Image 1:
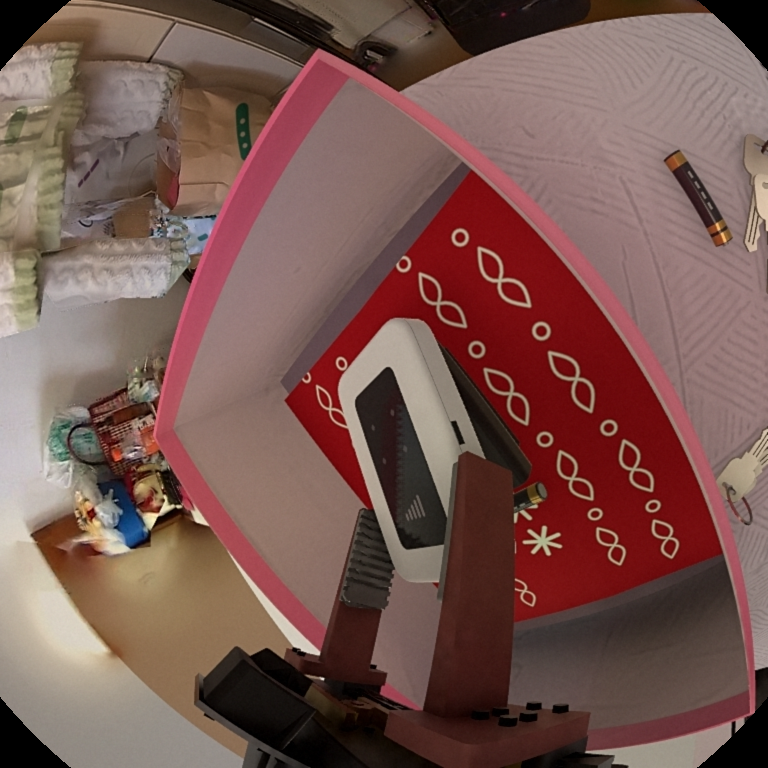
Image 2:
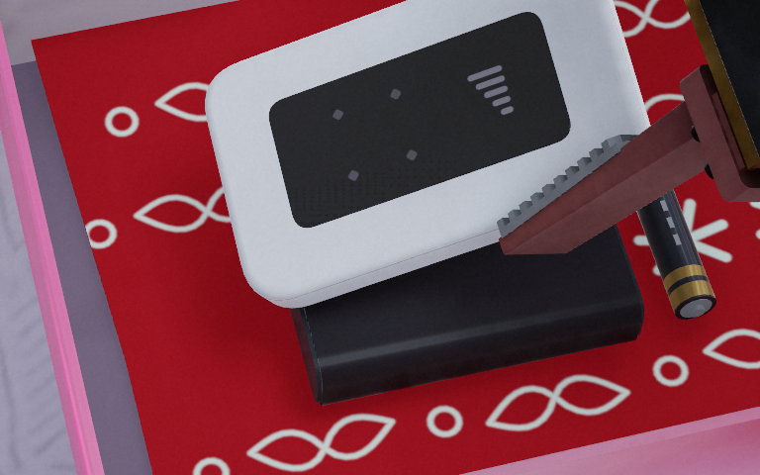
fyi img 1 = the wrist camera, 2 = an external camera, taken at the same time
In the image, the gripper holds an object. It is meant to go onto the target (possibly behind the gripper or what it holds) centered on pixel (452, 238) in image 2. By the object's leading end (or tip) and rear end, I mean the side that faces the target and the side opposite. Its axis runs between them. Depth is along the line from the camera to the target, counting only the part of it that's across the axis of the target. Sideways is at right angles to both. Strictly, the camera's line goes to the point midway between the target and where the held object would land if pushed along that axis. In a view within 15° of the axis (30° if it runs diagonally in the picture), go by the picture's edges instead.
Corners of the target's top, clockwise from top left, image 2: (264, 178), (581, 118), (645, 299), (314, 366)
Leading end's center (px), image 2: (434, 137)
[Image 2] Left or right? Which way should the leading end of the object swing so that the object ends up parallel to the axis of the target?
Left
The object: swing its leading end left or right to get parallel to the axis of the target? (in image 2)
Left
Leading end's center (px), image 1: (425, 455)
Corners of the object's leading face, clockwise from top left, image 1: (424, 310), (525, 561), (423, 571), (358, 381)
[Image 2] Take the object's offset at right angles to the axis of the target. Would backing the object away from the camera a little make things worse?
Yes
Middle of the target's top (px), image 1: (434, 444)
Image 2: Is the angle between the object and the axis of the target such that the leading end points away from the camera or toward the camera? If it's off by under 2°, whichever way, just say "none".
Away
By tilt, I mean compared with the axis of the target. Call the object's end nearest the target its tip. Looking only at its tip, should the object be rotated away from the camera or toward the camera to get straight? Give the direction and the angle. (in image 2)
Toward the camera, 19°
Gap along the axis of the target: 26 mm
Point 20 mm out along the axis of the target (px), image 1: (416, 464)
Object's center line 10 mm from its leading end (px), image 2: (421, 125)
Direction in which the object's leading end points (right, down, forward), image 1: [0.81, -0.07, 0.58]
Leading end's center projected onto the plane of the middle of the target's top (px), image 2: (429, 199)
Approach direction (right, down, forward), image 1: [0.50, -0.30, 0.81]
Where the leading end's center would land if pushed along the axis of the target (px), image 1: (448, 428)
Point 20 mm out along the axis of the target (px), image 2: (457, 191)
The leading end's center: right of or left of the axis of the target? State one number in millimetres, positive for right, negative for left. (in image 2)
-6
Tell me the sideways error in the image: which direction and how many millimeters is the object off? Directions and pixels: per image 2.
Left, 6 mm
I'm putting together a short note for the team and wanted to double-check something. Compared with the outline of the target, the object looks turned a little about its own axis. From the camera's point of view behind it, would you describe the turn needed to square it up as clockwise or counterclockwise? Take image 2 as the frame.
Counterclockwise
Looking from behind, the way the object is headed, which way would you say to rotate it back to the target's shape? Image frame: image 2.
Counterclockwise.
